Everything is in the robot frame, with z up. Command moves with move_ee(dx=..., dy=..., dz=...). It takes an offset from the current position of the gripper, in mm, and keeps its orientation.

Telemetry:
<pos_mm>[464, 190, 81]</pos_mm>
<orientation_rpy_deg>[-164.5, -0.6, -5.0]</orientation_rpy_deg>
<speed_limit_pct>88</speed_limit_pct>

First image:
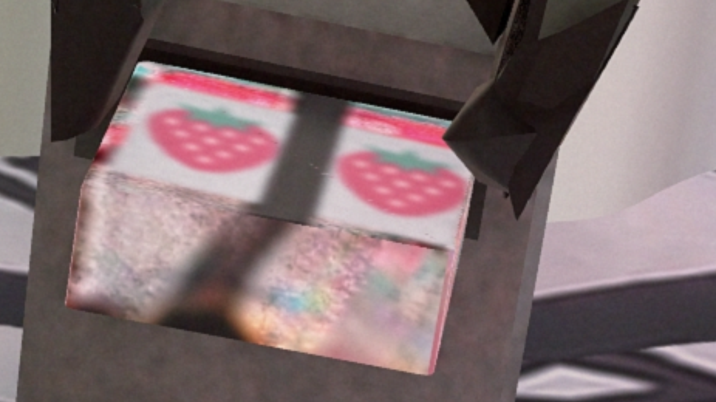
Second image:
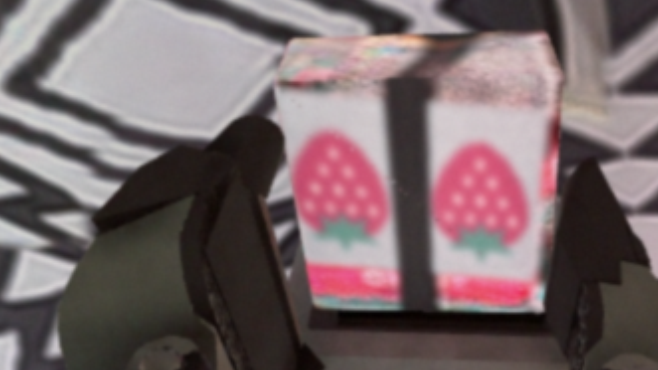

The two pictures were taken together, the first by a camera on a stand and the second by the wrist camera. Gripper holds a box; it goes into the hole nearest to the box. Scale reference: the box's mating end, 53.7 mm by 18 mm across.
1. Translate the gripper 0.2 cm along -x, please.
move_ee(dx=-2, dy=0, dz=0)
